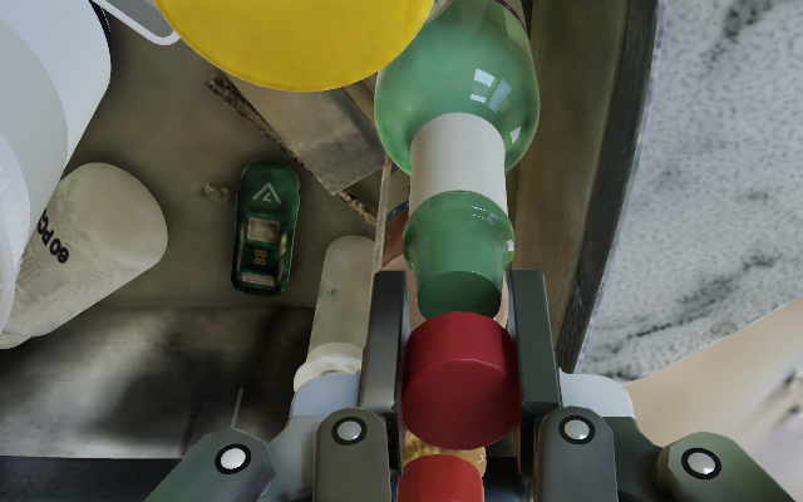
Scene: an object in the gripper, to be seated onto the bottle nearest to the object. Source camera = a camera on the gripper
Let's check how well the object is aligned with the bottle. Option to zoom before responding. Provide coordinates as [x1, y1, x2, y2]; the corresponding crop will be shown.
[340, 240, 580, 480]
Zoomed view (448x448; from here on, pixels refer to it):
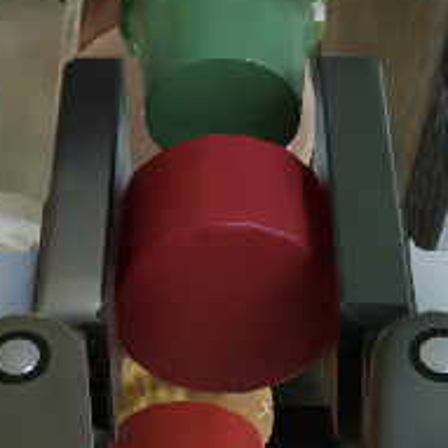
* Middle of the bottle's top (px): (222, 117)
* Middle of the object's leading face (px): (222, 218)
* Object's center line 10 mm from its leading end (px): (224, 282)
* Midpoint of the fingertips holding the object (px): (222, 119)
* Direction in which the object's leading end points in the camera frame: [0.04, -0.55, 0.84]
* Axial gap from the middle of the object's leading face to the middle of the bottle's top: 12 mm
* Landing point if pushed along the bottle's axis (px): (220, 139)
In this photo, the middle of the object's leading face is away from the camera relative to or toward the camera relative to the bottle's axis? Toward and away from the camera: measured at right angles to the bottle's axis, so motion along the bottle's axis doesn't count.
Away
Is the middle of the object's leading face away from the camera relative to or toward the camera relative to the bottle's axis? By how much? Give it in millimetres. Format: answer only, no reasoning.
Away, 3 mm
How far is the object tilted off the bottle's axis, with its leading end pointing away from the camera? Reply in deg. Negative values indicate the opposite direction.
+5
